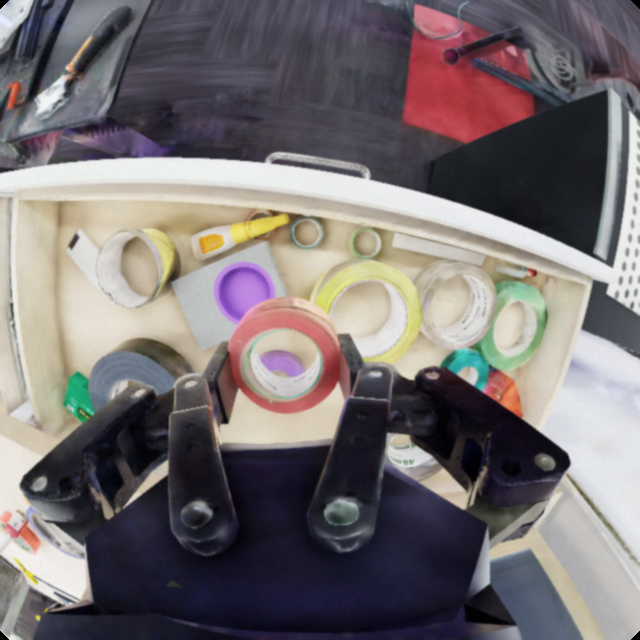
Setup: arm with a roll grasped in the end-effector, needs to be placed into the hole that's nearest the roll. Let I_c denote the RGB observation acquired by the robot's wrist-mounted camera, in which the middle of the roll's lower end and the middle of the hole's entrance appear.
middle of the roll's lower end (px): [286, 348]
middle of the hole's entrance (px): [243, 294]
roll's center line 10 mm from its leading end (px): [286, 358]

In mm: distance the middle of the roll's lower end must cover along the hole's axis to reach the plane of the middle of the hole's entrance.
Unclear from this far: roughly 146 to 179 mm. A closer look would settle it.
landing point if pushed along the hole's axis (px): [293, 287]
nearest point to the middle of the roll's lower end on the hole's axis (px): [187, 359]
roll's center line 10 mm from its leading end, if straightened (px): [285, 356]

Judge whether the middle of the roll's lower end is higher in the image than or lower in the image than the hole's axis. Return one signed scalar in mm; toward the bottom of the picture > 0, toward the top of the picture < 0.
-6

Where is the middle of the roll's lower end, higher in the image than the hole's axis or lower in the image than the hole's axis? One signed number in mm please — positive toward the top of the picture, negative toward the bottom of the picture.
+6

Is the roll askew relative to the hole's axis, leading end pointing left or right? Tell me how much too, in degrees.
1° left

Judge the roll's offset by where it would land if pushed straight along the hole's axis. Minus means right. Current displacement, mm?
-51 mm
